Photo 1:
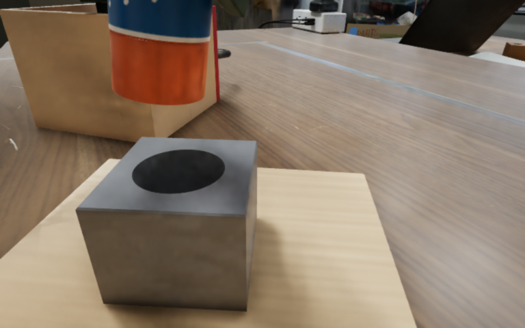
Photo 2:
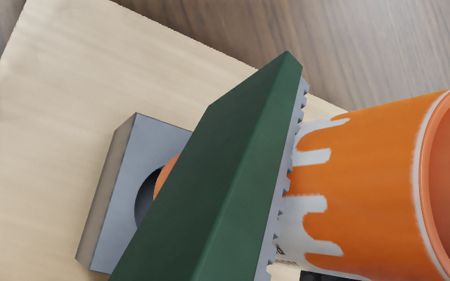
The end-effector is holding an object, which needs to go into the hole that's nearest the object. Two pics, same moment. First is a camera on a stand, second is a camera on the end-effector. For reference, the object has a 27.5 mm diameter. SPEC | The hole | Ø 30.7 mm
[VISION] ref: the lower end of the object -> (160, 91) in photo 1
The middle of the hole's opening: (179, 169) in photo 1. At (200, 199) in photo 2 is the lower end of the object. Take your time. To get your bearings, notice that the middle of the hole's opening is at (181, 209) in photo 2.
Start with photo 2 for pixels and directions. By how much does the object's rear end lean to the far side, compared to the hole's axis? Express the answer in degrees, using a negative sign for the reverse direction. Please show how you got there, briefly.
Leading end at (200, 199)
50 mm back along its center line: (332, 195)
If it were straight, that would be at (300, 192)
The difference has a component of 33.5 px to the far side
At about 4.81 px/mm, that's 33.5 / 4.81 = 7.0 mm
Its rear end leans asin(7.0 / 50) = 8° that way, so its leading end points to the near side
Answer: +8
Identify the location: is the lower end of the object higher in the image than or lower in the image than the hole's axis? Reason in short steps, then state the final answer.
Leading end at (200, 199), hole at (181, 209)
Gap along the axis ≈ 26.2 mm
Pushed straight in, it lands at (171, 200)
Its miss has a component of 9.1 px toward the top of the picture
Scale that way ≈ 3.14 px/mm
Offset = 9.1 / 3.14 = 2.9 mm
Answer: higher
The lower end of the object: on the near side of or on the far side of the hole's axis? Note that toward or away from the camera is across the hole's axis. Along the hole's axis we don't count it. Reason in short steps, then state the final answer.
Photo 2: leading end at (200, 199), hole at (181, 209)
Photo 1: leading end at (160, 91), hole at (179, 169)
Let g be the gap along the axis, d the offset away from photo 2's camera, and s the offset downward in photo 2
s ≈ -2.9 mm
In photo 2 it looks 4.9 mm out along the axis: 0.31 g + 0.95 d + 0.03 s = 4.9
In photo 1 it looks 24.5 mm out along the axis: 0.88 g - 0.01 d - 0.47 s = 24.5
Solving: g = 26.3 mm, d = -3.3 mm
Answer: near side
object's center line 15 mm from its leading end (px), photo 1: (161, 40)
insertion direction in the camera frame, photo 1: [-0.02, 0.88, 0.47]
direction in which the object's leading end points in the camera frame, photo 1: [-0.15, 0.88, 0.44]
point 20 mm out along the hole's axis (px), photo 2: (203, 209)
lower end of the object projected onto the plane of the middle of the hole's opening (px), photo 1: (169, 165)
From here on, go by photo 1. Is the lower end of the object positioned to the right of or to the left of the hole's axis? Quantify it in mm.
3.1 mm left
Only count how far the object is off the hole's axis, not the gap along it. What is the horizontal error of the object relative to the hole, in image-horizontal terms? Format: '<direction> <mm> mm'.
left 3.1 mm
